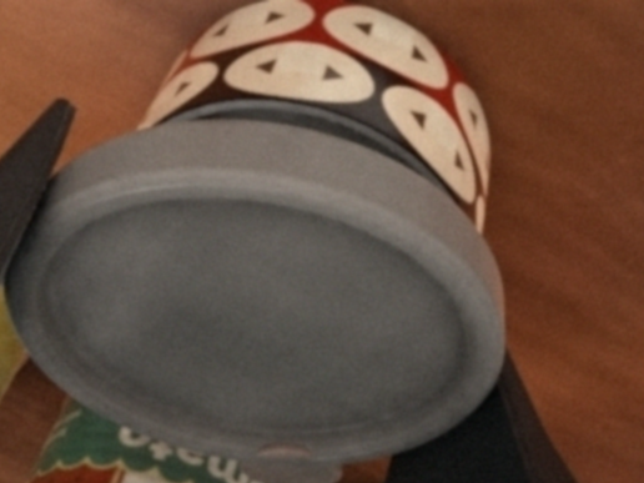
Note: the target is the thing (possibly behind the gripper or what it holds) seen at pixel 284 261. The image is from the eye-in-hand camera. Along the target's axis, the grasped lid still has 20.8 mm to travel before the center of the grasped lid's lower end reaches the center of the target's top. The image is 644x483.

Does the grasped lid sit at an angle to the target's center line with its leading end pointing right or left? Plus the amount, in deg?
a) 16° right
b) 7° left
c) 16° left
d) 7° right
b
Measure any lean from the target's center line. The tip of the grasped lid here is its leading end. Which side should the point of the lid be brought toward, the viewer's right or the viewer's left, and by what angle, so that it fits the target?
The viewer's right, 7°
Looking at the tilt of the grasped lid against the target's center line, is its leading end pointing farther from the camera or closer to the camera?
closer
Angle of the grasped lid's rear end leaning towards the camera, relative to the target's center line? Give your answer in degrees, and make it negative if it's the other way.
-6
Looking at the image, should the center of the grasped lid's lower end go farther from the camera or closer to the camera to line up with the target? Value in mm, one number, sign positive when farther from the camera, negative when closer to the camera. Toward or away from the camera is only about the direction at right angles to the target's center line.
+12
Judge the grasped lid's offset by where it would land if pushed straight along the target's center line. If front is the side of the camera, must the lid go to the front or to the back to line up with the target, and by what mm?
To the back, 12 mm.
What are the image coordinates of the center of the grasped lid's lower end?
(257, 297)
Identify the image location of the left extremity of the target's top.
(103, 201)
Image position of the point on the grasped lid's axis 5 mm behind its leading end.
(252, 326)
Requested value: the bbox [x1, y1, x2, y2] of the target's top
[104, 99, 476, 385]
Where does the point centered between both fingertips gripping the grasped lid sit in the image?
(273, 236)
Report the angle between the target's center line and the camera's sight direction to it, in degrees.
45°
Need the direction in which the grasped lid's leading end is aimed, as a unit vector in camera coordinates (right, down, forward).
[0.13, -0.79, 0.59]
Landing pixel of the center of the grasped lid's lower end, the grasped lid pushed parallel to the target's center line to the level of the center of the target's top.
(289, 204)
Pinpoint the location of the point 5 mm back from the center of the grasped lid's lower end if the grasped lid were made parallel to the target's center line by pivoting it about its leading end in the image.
(249, 323)
